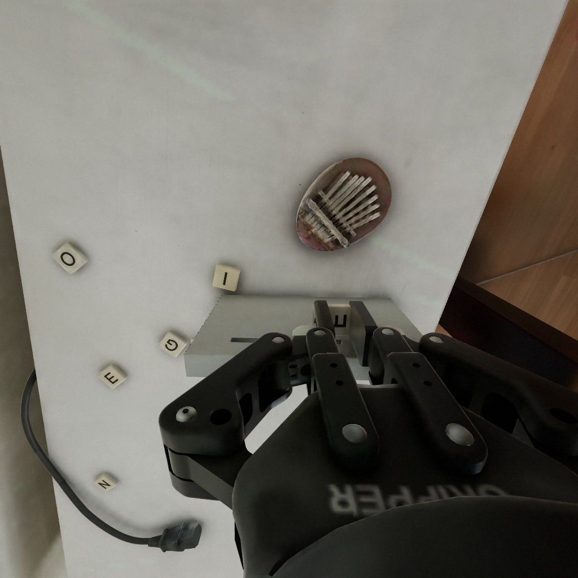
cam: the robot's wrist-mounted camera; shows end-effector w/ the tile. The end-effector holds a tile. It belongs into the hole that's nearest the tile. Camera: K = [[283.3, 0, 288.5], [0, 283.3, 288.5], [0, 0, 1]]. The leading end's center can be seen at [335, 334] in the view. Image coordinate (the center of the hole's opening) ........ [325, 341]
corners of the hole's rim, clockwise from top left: [309, 339], [341, 339], [343, 344], [309, 343]
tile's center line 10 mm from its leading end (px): [336, 319]
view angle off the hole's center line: 60°
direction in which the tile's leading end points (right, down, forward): [0.00, 0.95, 0.33]
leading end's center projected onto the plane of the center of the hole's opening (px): [334, 339]
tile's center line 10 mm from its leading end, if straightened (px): [336, 319]
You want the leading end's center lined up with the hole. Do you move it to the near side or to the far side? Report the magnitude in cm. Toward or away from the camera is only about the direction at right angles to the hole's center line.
near side, 0.39 cm
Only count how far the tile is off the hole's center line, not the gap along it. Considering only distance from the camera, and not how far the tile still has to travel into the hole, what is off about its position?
It is too far from the camera
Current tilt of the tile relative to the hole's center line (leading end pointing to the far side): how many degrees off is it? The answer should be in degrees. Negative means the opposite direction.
-1
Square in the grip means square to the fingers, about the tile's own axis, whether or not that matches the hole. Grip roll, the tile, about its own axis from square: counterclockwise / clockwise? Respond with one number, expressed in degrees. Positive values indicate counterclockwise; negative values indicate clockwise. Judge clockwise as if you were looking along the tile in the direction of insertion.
-1
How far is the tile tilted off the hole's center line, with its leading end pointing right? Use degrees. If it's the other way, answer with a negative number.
1
